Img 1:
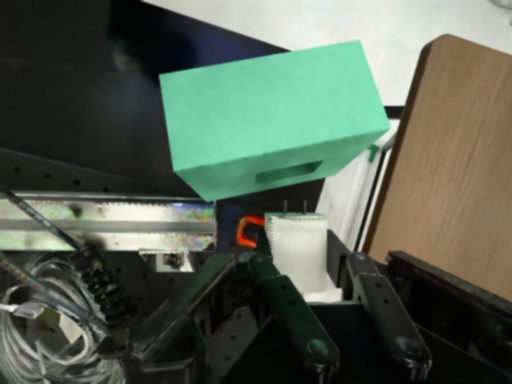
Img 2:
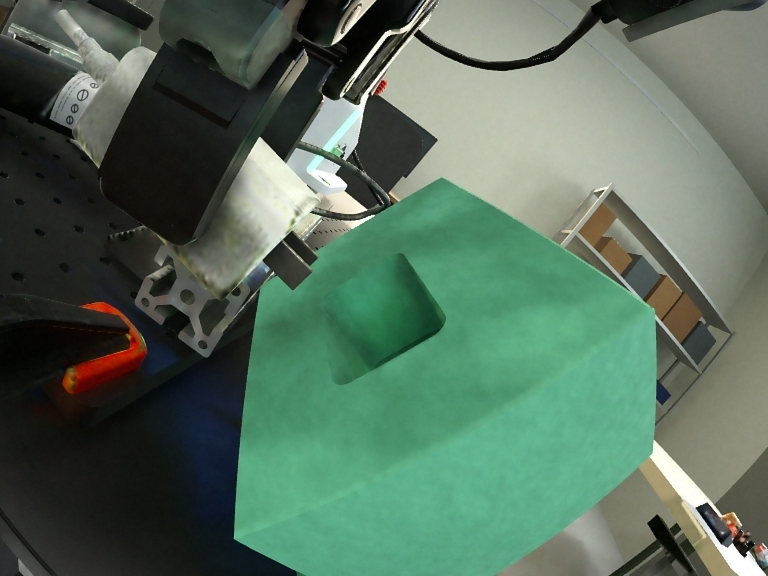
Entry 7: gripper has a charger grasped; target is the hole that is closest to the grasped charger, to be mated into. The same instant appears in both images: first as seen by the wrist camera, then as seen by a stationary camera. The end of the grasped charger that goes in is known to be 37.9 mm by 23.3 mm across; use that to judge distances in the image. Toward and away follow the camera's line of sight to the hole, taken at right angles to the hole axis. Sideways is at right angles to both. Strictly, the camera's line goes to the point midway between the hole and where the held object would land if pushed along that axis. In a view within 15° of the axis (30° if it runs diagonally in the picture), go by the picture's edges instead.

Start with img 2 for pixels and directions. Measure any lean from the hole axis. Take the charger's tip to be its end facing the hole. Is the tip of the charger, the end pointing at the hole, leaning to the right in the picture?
Yes
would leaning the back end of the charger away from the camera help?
no
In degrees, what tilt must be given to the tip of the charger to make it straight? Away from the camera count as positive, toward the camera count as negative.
+14°
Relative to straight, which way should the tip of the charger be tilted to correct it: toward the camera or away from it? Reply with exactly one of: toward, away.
away
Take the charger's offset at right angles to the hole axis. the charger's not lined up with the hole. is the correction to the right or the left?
to the right
